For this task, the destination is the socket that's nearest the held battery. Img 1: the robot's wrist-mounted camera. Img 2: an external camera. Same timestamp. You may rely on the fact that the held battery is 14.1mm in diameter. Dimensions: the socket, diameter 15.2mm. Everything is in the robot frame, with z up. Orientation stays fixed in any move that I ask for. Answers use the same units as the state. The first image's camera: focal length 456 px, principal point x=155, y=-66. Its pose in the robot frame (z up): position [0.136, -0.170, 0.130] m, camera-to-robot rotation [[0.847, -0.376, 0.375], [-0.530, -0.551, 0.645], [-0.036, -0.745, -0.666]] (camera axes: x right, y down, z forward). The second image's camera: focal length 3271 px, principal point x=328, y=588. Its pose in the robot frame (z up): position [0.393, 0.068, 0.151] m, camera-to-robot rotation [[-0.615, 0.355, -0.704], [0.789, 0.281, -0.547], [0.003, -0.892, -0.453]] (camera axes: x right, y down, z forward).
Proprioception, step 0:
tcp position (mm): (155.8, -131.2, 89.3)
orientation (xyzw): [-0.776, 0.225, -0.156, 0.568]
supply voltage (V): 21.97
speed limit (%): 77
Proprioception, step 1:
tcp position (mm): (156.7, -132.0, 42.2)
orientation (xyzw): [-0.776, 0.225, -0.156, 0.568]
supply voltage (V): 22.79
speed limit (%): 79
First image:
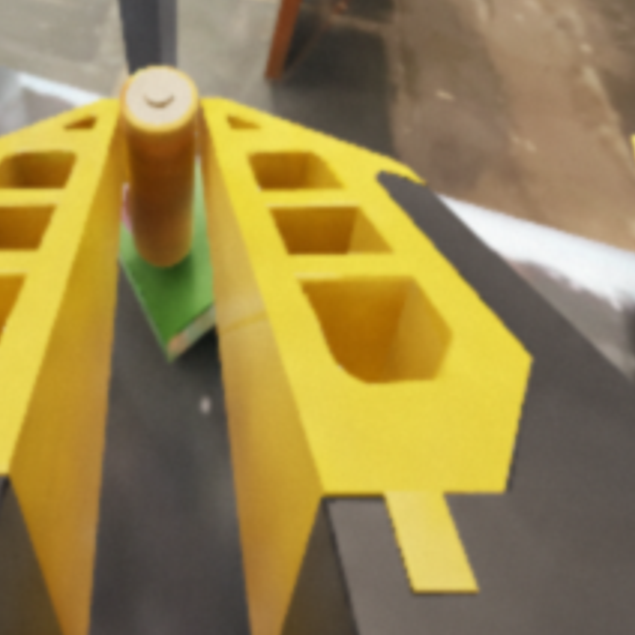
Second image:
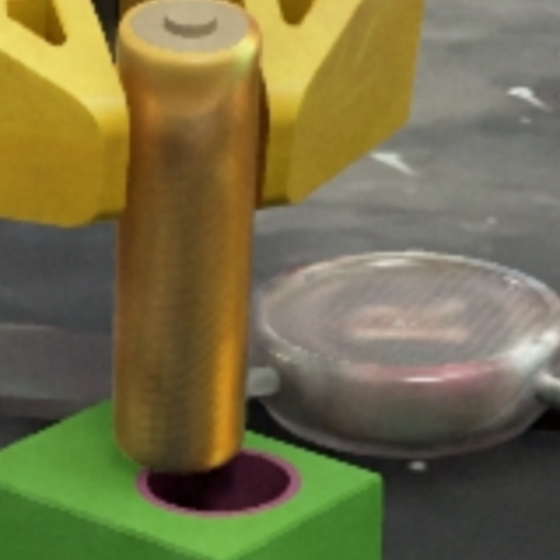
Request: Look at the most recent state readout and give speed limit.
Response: 79%

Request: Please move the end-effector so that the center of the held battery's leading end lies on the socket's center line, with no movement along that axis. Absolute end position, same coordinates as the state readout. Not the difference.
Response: (159.0, -124.6, 42.2)
